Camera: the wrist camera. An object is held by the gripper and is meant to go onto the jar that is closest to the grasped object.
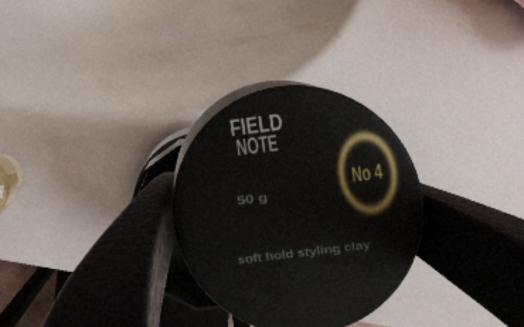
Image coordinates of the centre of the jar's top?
x=207, y=225
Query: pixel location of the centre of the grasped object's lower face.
x=280, y=186
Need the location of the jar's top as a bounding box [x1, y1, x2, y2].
[127, 141, 291, 311]
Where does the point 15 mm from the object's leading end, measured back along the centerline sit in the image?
x=293, y=204
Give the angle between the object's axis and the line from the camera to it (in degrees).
24°
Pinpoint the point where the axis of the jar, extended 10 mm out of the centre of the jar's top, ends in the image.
x=208, y=235
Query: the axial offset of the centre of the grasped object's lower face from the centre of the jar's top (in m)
0.0213 m
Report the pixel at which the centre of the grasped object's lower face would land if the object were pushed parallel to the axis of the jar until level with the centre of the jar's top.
x=268, y=170
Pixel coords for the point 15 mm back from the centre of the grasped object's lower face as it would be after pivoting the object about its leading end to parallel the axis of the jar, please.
x=291, y=201
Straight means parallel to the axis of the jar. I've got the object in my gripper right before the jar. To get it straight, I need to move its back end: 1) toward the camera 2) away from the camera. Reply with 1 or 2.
1
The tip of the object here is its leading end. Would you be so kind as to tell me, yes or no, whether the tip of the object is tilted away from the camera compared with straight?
No
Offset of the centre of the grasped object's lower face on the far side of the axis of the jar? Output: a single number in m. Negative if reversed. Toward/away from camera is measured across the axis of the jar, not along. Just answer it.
-0.0128
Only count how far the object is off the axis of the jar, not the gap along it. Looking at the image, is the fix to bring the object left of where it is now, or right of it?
The fix is to bring it left.
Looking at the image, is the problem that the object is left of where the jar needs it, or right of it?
It's right of it.
